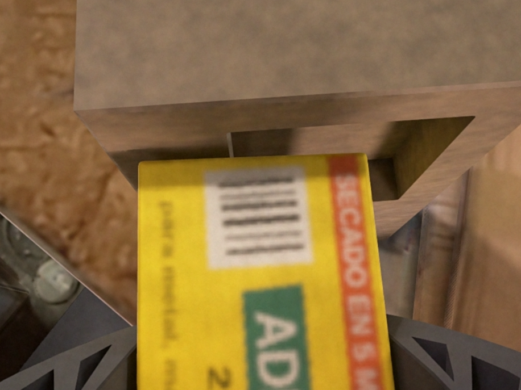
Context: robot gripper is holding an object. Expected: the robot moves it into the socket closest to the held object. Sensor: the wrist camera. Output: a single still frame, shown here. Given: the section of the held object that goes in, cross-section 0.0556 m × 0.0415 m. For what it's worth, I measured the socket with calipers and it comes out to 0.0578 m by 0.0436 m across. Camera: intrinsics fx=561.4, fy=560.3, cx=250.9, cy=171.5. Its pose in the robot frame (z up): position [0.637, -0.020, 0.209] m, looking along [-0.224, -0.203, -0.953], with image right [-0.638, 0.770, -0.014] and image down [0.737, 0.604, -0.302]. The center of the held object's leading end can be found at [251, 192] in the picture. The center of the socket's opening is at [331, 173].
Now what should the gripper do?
Move the object 18.2 mm right and 2.2 mm toward the camera. Then push it straight in.

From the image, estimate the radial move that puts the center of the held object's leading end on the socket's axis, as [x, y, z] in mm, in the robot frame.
[-12.4, 13.0, 3.7]

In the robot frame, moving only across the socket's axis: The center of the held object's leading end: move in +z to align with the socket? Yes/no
yes

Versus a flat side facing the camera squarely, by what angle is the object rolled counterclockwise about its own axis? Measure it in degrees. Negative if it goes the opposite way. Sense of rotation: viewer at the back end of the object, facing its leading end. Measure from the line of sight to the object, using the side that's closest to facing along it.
-1

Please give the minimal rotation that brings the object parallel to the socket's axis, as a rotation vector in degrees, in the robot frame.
[0, 0, 0]

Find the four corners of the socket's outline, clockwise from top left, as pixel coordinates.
[226, 132], [477, 115], [398, 200], [237, 211]

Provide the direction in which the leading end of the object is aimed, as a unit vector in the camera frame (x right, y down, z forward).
[-0.07, -0.95, 0.30]

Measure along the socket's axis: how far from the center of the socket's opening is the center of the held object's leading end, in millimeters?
2.1 mm

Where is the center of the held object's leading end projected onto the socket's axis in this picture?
[332, 182]

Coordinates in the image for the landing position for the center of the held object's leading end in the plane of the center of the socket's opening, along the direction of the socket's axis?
[250, 183]
